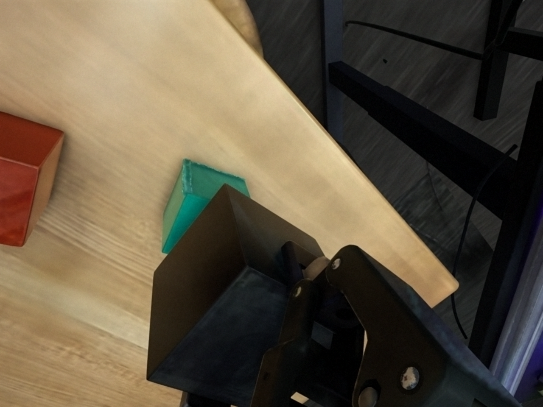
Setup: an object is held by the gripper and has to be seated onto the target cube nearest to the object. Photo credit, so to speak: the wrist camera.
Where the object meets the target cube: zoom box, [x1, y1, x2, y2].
[130, 147, 390, 407]
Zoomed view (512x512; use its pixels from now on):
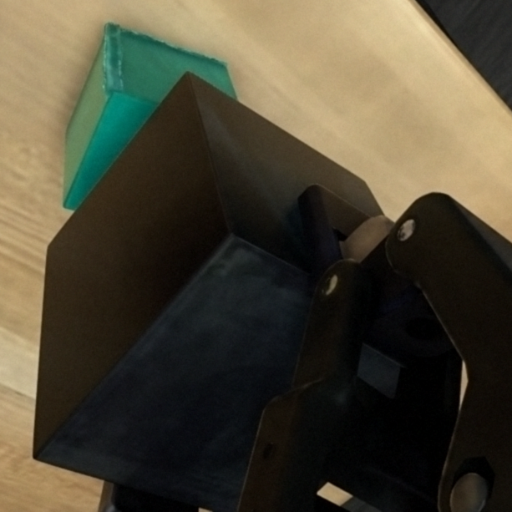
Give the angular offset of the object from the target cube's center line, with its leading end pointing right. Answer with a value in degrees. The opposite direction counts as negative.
0
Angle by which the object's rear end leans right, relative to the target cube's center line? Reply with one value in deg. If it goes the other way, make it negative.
0
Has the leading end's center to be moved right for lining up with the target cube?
No
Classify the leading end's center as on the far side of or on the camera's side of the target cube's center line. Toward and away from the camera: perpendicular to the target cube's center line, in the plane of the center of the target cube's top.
Far side
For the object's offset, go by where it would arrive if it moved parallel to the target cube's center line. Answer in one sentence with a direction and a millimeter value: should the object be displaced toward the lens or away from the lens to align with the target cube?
It should be displaced 4 mm toward the lens.
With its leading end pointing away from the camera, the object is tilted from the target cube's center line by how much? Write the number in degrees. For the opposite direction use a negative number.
1
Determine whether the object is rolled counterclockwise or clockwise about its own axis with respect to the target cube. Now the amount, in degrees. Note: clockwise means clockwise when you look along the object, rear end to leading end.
14° clockwise
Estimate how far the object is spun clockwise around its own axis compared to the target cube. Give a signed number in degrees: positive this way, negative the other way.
14
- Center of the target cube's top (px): (154, 169)
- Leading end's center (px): (211, 212)
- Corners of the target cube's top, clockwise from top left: (107, 87), (251, 131), (194, 240), (56, 208)
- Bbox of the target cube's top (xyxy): [56, 87, 251, 240]
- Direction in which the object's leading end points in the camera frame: [-0.22, -0.48, 0.85]
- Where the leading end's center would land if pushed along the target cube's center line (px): (201, 171)
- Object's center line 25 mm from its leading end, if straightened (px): (225, 271)
